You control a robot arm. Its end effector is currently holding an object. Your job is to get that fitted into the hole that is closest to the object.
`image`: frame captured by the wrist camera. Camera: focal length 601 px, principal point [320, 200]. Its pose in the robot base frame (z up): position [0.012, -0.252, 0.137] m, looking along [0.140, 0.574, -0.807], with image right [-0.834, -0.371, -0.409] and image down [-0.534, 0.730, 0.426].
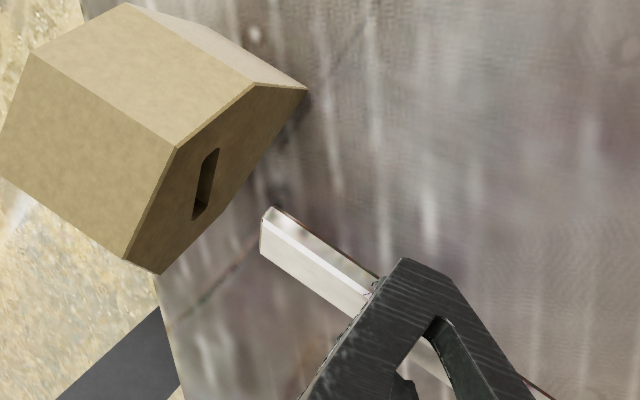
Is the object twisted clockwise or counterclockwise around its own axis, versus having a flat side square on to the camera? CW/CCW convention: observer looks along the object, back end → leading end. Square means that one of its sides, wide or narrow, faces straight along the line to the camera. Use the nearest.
Clockwise
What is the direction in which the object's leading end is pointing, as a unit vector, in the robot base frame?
[1.00, -0.06, 0.06]
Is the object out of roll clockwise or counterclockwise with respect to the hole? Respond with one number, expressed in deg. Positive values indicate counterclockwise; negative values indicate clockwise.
19
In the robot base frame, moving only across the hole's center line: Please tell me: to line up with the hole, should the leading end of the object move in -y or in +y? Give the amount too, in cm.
-y, 0.05 cm
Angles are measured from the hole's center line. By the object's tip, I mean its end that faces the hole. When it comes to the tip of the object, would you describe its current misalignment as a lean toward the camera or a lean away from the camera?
Toward
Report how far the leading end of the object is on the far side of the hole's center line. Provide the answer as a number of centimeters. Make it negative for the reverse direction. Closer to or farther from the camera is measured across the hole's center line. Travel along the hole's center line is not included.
0.02
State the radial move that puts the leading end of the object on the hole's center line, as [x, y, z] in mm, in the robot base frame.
[0.0, -0.5, -0.2]
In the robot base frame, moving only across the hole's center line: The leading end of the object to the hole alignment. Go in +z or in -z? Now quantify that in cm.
-z, 0.02 cm
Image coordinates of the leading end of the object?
[261, 226]
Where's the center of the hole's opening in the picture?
[204, 186]
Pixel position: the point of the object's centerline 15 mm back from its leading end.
[321, 266]
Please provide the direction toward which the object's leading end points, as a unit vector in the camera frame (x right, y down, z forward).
[-0.83, -0.55, 0.06]
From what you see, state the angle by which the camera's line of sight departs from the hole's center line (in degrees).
72 deg
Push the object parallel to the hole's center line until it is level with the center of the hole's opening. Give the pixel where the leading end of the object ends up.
[203, 188]
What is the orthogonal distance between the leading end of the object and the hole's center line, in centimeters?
0.06 cm
